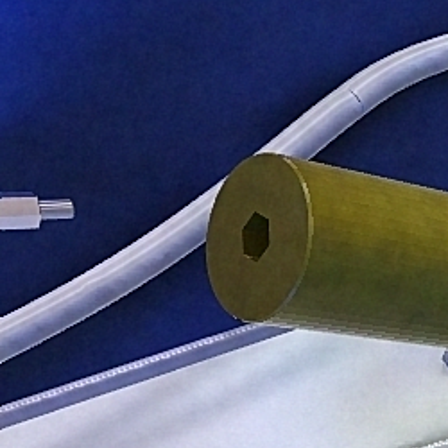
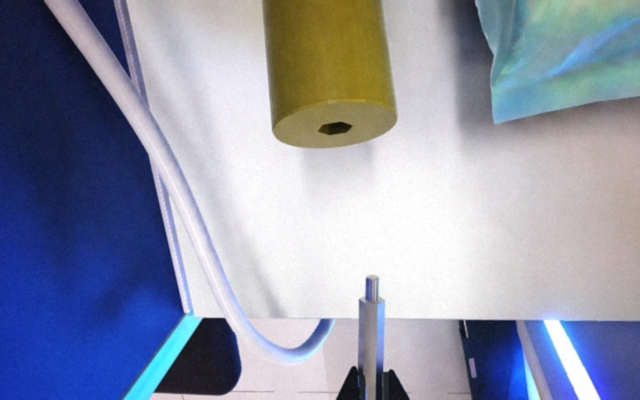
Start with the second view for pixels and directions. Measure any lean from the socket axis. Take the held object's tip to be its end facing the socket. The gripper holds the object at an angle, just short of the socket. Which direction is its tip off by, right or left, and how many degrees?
Right, 7.3 degrees
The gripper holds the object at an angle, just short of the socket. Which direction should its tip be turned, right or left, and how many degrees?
Left, 7.3 degrees
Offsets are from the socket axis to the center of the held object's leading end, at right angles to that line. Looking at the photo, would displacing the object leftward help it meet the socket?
Yes
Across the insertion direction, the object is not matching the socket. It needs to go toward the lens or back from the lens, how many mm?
Back from the lens, 0.8 mm.
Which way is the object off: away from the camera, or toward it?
toward
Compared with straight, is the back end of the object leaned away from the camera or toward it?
Away from the camera
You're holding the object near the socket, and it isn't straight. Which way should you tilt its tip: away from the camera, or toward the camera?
away
